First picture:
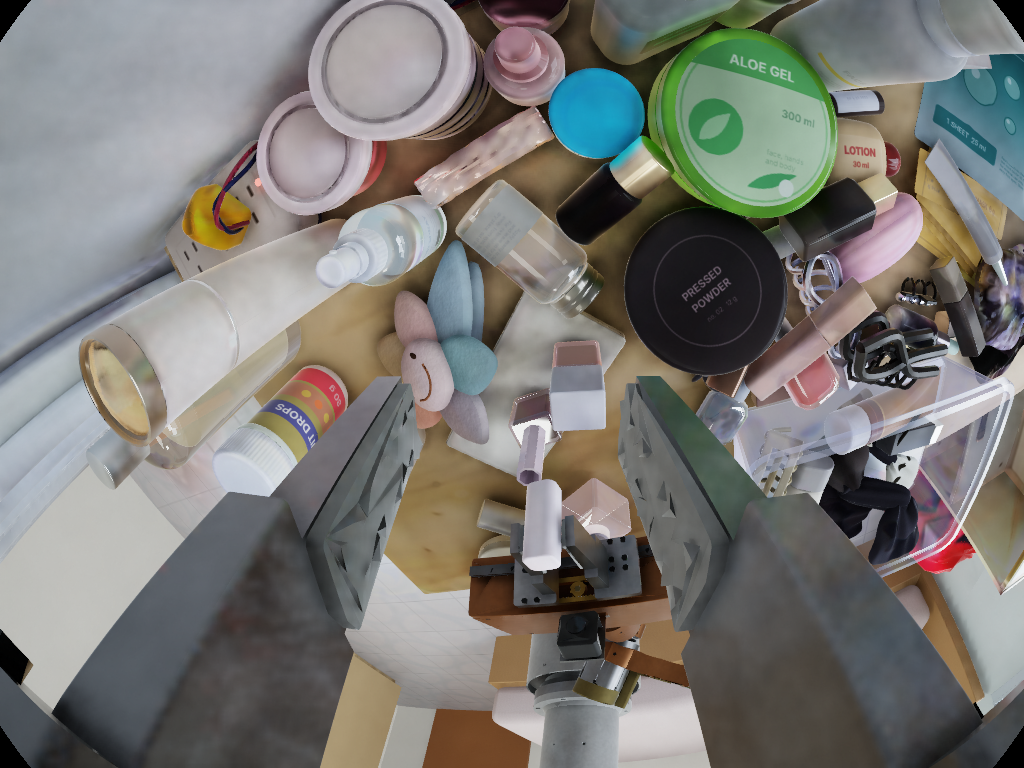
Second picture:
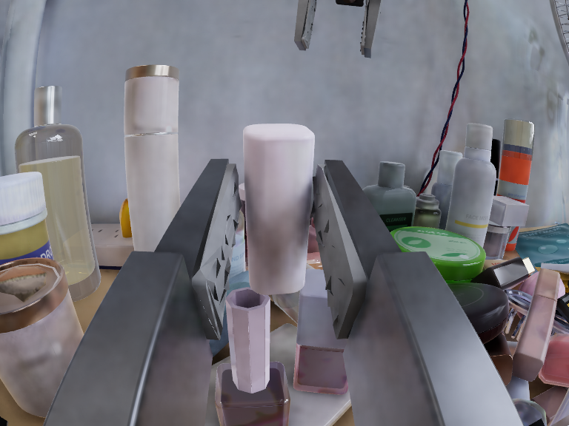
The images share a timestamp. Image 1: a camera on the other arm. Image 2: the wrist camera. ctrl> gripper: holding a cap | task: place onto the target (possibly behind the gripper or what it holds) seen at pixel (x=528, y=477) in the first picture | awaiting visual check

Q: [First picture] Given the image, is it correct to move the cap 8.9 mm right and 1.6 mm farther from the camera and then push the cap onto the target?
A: No. That move goes the wrong way. Swing the cap's rear end 3 degrees left and 11 degrees closer to the camera, pivoting on its leading end. Shift the cap 8.9 mm left and 1.6 mm farther from the camera. Then slide it straight on.
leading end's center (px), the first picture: x=544, y=488
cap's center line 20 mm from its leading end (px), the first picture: x=543, y=521
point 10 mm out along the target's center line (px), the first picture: x=527, y=490
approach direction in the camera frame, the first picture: [0.13, -0.50, 0.86]
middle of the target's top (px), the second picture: x=247, y=298
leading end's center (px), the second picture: x=276, y=276
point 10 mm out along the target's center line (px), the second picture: x=247, y=270
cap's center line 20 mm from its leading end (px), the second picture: x=276, y=217
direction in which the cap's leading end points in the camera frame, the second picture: [-0.02, 0.89, 0.45]
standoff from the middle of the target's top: 9.1 mm
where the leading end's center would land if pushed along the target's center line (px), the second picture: x=275, y=301
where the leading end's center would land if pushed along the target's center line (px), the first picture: x=545, y=477
